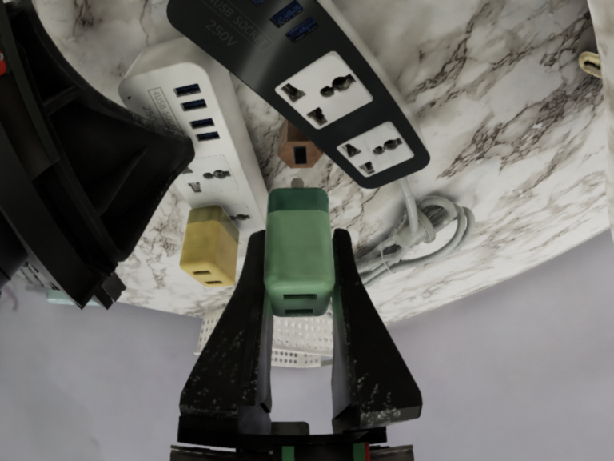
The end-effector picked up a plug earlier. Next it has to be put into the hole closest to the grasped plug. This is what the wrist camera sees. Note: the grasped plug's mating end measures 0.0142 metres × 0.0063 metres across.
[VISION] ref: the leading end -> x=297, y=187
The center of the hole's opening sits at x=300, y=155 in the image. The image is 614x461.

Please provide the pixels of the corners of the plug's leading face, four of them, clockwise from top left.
x=291, y=177, x=302, y=177, x=302, y=195, x=292, y=195

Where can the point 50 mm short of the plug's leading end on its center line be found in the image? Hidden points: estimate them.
x=298, y=277

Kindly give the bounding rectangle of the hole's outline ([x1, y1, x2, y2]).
[293, 146, 306, 164]

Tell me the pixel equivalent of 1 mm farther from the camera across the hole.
1.2

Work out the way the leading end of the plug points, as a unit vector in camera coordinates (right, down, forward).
[-0.03, -0.84, 0.54]

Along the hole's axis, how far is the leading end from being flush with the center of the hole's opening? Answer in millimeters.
30 mm

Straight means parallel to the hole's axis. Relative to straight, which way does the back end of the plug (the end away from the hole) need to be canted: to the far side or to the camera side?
Far side

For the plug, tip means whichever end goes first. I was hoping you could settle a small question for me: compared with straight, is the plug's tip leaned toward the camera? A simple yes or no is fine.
No

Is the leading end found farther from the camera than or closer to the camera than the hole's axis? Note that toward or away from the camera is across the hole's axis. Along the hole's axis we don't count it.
Closer

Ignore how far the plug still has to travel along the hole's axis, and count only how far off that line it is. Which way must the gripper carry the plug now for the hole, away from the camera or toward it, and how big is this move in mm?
Away from the camera, 8 mm.

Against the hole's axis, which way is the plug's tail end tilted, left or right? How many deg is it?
Right, 1 degree
